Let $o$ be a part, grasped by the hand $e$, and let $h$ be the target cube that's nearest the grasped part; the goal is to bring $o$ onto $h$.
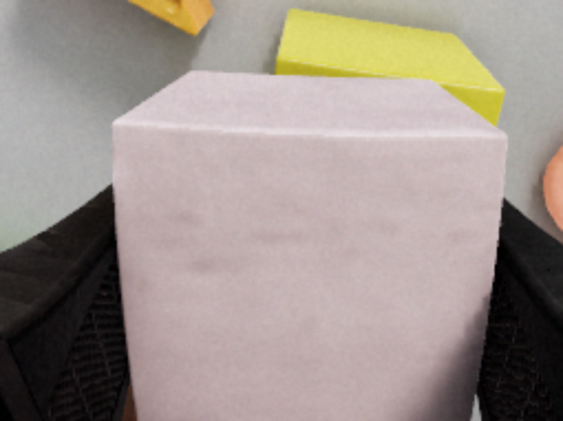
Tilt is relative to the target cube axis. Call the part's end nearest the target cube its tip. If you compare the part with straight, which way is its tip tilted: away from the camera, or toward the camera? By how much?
Away from the camera, 10 degrees
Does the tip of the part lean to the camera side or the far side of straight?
It leans to the far side, by 10°.
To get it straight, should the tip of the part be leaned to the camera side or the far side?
Lean it 10° to the camera side.
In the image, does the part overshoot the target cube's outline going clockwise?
No.
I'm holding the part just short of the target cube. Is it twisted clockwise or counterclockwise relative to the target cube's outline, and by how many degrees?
Counterclockwise, 7 degrees.
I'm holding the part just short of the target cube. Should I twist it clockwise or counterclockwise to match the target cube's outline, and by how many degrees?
Clockwise, 7 degrees.
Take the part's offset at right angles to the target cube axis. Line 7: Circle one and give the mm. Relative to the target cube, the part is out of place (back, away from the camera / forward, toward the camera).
Forward, toward the camera, 2.0 mm
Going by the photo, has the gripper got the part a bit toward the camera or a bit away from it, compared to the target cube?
A bit toward the camera, 2.0 mm.
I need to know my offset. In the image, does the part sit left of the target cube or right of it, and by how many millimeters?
Left of it, 17.2 mm
